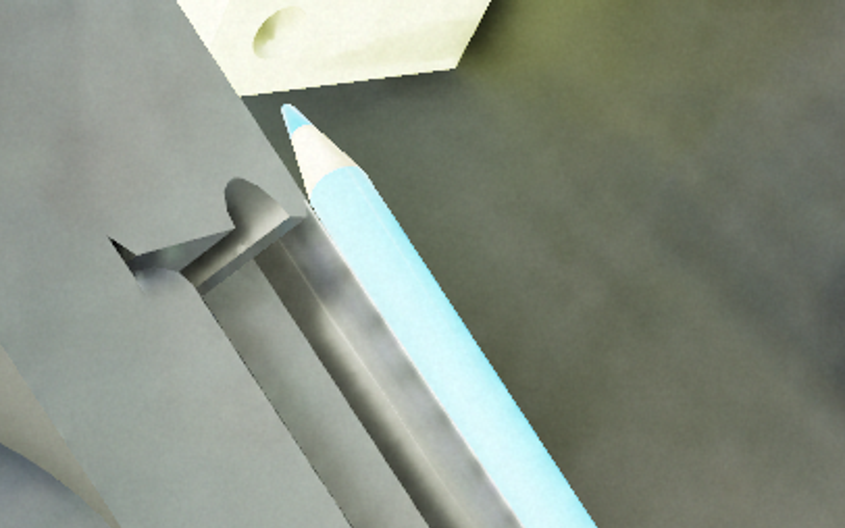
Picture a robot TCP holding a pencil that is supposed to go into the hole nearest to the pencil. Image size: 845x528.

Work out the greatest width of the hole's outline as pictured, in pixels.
66

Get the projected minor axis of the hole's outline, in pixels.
38

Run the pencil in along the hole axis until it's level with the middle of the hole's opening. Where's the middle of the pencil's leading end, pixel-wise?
(256, 74)

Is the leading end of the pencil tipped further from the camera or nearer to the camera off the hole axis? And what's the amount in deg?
11 degrees further

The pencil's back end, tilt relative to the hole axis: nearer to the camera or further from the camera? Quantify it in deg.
11 degrees nearer

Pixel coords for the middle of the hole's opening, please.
(279, 33)

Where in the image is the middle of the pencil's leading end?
(285, 106)

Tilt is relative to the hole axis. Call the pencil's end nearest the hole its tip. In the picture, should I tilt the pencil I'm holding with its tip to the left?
Yes

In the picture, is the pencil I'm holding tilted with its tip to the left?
No

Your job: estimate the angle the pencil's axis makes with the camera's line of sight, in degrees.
48

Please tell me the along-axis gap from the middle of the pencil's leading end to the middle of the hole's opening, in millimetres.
5.9

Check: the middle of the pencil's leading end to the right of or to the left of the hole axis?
Left

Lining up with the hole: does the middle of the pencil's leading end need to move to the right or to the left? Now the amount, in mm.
5.3 mm right

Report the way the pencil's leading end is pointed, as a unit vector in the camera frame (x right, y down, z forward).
[-0.49, -0.74, 0.46]

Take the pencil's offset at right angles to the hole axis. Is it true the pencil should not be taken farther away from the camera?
Yes

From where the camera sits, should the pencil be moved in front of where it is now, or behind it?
in front
